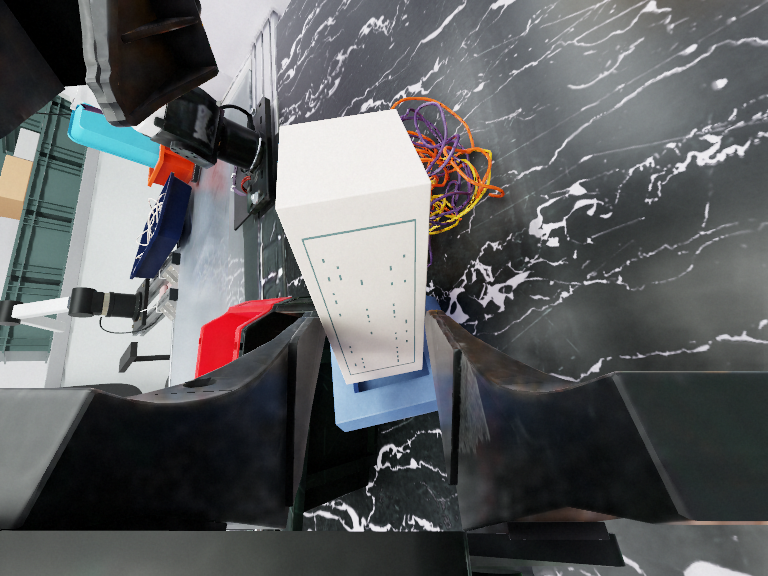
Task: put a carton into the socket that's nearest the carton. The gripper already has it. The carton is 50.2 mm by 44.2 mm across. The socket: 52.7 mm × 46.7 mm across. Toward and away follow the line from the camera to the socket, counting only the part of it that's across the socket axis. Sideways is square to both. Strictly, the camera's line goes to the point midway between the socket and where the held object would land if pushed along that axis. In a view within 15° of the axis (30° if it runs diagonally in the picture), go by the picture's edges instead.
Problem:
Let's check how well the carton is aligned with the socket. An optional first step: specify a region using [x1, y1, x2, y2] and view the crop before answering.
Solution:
[140, 140, 480, 480]
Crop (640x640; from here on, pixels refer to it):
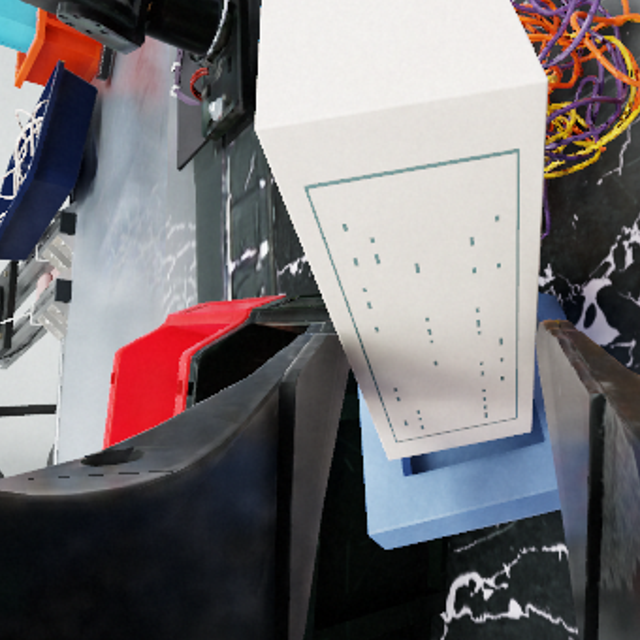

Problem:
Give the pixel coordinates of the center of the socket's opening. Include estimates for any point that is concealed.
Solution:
[460, 387]

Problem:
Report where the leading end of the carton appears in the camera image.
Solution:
[446, 375]

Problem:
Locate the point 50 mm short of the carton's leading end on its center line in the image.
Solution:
[430, 280]

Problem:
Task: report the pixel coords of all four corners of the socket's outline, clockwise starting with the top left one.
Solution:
[388, 341], [509, 309], [545, 442], [403, 477]

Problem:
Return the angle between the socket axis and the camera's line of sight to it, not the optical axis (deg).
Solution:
30°

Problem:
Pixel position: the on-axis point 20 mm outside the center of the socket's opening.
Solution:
[446, 358]

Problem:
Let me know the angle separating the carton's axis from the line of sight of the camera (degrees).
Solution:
30°

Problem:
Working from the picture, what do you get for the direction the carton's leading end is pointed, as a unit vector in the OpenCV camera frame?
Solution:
[0.07, 0.63, 0.78]

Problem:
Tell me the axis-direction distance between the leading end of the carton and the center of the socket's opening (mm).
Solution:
12.2 mm

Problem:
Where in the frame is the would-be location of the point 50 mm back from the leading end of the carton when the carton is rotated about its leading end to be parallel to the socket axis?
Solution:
[402, 285]

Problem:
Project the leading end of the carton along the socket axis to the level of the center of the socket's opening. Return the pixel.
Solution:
[454, 392]

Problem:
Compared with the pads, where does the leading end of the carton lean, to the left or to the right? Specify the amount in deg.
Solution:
right, 1°

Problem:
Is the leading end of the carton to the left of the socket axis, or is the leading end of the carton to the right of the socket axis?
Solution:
left

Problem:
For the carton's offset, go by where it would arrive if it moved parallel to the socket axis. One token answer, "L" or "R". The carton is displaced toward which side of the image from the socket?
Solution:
L

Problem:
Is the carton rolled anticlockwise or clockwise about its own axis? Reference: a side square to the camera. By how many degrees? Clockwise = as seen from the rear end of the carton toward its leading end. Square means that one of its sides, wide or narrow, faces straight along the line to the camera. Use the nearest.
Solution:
anticlockwise, 1°

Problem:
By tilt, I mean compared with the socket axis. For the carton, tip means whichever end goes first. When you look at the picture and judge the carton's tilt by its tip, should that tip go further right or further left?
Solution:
The tip should go further right.
